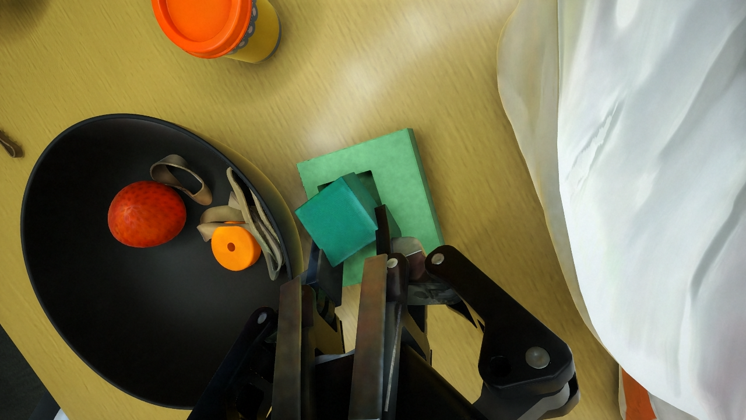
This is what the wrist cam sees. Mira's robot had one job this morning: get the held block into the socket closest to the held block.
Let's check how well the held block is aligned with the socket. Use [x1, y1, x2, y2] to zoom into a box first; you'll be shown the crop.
[270, 130, 420, 280]
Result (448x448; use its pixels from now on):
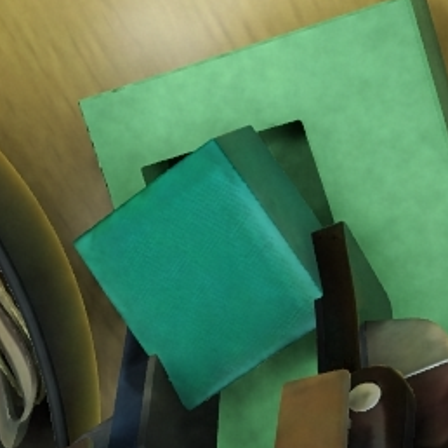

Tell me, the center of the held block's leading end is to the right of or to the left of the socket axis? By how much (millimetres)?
0.2 mm right

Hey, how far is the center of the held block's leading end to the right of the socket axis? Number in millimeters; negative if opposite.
0.2

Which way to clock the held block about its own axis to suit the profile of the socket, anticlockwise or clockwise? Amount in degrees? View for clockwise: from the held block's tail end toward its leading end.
18 deg clockwise

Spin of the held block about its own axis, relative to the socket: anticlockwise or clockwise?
anticlockwise

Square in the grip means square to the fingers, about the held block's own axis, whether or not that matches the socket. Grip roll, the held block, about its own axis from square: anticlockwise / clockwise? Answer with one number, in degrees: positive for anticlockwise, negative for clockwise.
12
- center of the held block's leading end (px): (239, 247)
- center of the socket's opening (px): (248, 236)
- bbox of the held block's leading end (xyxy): [122, 121, 361, 365]
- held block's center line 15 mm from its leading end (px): (216, 267)
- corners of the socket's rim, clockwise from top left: (137, 167), (302, 117), (360, 307), (197, 347)
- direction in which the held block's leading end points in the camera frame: [0.21, -0.22, 0.95]
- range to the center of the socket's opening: 19.5 cm
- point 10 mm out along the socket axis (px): (233, 248)
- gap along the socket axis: 6.4 mm
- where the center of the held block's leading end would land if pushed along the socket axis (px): (249, 239)
